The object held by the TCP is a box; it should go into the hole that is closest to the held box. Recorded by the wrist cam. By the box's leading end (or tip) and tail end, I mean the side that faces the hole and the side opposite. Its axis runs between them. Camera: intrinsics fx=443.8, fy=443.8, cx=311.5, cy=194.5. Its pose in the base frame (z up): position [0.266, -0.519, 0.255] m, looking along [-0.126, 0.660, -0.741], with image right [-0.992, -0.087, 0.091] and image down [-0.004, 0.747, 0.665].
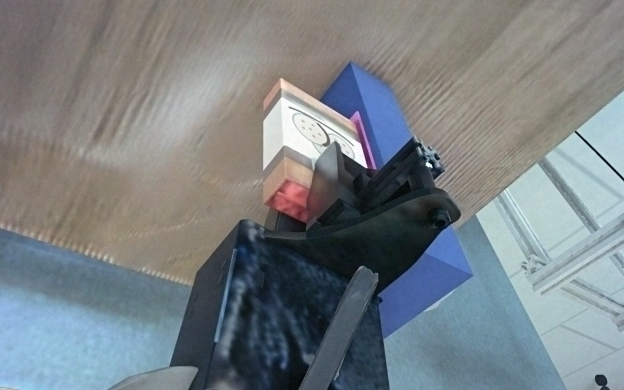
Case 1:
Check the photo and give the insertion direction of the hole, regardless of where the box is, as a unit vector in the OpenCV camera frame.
[0.81, 0.38, 0.44]

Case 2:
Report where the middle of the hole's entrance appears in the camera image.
(358, 179)

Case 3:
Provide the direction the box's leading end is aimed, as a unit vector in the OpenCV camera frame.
[0.80, 0.40, 0.44]

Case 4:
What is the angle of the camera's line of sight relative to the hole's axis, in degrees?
59 deg

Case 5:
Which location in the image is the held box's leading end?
(357, 178)

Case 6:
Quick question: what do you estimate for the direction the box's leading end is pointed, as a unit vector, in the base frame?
[-0.86, 0.52, 0.01]

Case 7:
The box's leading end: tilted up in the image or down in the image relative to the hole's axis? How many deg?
Down, 1 deg

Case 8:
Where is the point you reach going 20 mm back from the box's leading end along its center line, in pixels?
(323, 159)

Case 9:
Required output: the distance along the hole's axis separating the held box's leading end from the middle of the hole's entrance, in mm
2.3 mm

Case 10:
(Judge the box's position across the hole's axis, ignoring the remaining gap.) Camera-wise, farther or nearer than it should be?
Nearer

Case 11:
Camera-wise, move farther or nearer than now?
Farther

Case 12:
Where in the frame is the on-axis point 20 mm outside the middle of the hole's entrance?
(324, 161)

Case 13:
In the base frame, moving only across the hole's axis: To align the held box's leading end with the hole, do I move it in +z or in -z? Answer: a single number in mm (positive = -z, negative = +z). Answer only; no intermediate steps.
2.0

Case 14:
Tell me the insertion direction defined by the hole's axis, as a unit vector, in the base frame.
[-0.86, 0.51, 0.00]

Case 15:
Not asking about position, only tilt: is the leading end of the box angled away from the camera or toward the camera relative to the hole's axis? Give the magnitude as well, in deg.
0 deg

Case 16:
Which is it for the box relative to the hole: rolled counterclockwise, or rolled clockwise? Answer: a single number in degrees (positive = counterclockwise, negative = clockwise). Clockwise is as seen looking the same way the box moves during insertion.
0

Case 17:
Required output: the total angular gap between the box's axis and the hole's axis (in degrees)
1 deg
